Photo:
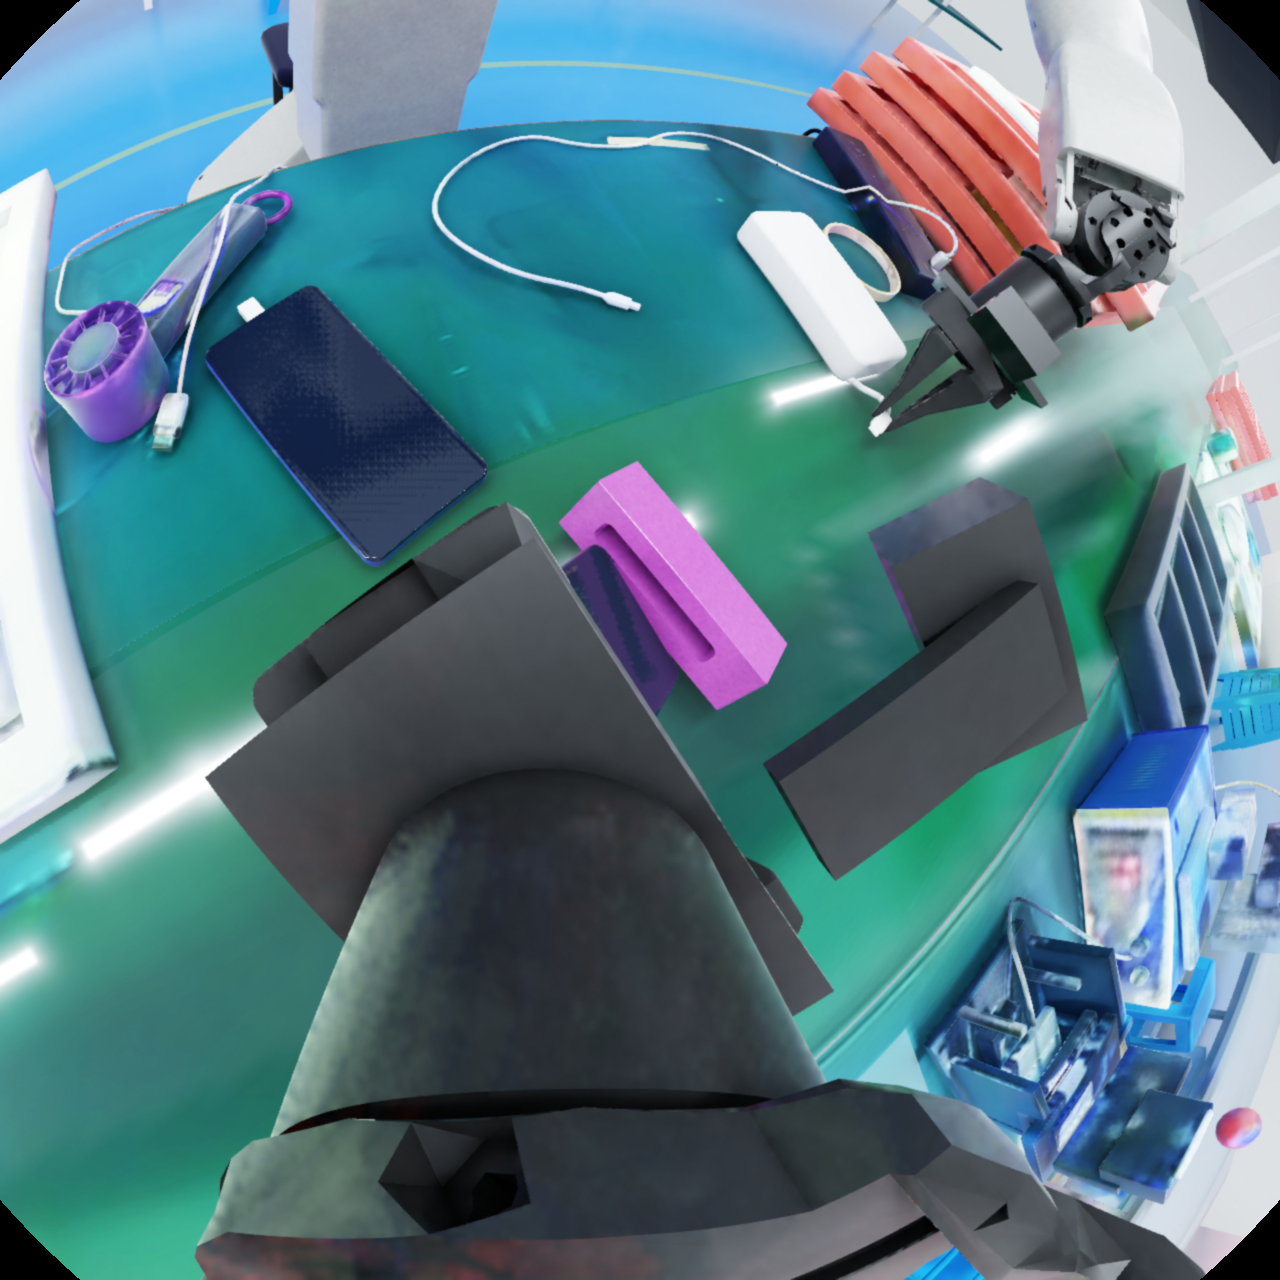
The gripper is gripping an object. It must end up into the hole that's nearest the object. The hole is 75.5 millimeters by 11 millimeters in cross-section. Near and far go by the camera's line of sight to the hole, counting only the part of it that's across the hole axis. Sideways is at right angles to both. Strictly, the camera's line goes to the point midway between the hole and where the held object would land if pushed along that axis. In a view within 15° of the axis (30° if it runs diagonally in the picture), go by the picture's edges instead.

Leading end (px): (636, 612)
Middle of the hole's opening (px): (655, 593)
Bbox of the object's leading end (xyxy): [590, 543, 680, 676]
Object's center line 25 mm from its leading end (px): (615, 636)
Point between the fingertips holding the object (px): (546, 723)
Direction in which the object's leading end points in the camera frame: [0.35, -0.44, 0.83]
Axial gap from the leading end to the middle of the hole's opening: 1 mm
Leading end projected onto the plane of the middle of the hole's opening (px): (637, 611)
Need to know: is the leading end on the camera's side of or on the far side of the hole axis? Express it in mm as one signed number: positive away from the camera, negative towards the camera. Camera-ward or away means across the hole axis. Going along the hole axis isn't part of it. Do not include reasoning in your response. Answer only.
+14
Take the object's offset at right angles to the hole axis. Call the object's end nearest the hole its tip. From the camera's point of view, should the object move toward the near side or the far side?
Toward the near side.
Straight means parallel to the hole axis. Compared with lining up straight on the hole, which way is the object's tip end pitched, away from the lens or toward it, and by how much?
Away from the lens, 6°
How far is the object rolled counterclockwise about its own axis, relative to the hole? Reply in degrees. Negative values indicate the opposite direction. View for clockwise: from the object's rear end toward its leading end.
-12
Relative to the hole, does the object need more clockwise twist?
No.
